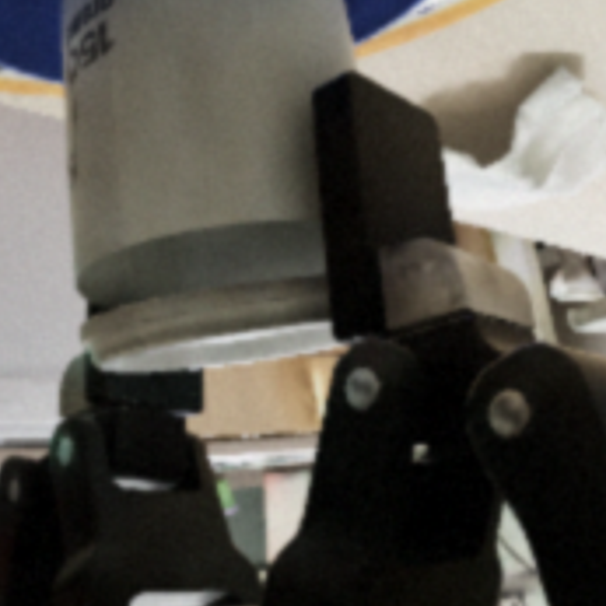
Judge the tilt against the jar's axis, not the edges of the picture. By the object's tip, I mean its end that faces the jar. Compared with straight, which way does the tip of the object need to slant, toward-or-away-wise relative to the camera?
Away from the camera
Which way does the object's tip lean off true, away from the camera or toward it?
Toward
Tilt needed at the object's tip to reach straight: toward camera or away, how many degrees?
Away, 5.2°
